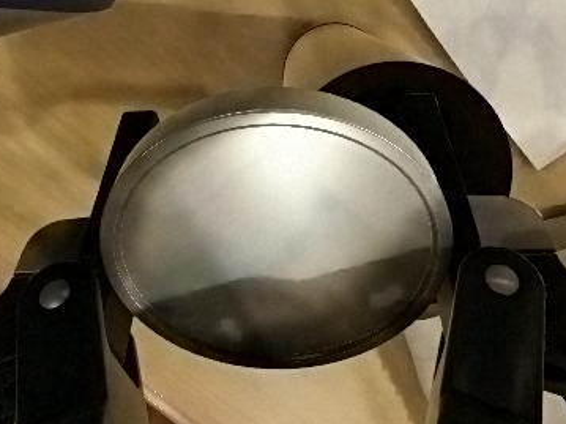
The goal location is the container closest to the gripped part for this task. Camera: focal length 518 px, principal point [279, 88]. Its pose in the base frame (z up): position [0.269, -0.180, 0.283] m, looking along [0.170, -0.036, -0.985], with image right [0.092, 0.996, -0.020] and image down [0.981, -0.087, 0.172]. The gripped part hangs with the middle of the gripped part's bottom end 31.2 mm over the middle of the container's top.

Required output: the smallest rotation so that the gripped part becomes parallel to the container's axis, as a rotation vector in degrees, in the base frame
[-1, -18, 0]
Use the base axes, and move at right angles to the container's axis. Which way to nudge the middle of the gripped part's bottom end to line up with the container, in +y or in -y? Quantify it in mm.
26 mm +y
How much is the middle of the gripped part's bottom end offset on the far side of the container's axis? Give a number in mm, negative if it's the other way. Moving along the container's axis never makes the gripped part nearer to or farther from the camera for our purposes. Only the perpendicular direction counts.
-9
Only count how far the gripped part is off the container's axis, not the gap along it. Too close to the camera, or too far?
Too close.
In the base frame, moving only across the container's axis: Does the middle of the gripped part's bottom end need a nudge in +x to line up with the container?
Yes
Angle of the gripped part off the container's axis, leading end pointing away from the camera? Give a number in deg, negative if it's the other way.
-18
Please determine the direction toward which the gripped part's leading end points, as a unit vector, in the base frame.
[-0.31, 0.02, -0.95]
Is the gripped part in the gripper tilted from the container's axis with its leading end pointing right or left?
Right
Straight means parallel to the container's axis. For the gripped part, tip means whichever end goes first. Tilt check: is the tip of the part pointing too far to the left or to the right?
right
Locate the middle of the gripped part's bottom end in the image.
[276, 229]
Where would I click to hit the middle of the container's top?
[394, 177]
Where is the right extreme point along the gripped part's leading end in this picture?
[441, 197]
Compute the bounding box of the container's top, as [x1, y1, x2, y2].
[276, 60, 514, 286]
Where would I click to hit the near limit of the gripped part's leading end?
[222, 91]
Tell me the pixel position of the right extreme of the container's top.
[512, 147]
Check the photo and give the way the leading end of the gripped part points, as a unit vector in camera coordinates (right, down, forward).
[0.01, -0.47, 0.88]
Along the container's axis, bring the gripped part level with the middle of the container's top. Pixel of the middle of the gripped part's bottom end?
[279, 170]
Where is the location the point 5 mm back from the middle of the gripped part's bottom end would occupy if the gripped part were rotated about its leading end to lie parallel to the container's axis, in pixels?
[275, 243]
